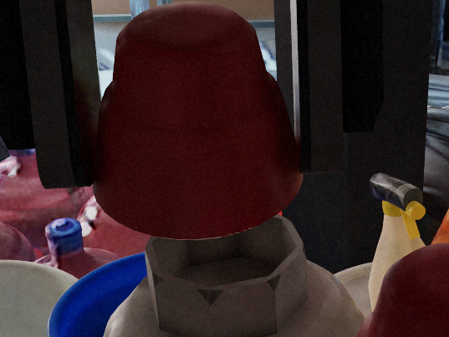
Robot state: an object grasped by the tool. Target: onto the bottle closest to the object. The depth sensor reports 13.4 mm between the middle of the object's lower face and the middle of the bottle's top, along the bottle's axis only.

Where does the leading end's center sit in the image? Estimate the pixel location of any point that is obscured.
(199, 178)
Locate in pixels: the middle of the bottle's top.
(224, 244)
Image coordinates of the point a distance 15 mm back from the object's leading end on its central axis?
(192, 101)
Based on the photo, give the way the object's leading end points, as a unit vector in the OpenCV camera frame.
[-0.03, 0.80, 0.61]
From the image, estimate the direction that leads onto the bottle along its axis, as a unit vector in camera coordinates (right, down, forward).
[0.00, 0.86, 0.50]
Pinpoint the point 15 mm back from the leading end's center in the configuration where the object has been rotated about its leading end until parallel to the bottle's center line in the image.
(192, 95)
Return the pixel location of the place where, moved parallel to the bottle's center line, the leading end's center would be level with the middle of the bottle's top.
(205, 244)
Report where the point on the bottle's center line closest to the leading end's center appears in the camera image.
(219, 177)
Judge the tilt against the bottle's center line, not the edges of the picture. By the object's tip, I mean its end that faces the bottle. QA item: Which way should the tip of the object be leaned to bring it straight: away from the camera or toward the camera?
The tip should be leaned 7° toward the camera.
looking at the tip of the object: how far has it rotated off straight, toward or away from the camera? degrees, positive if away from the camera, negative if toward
+7°
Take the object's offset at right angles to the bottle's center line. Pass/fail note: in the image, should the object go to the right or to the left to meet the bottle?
To the right
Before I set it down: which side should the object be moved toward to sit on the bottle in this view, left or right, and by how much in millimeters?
Right, 3.3 millimeters
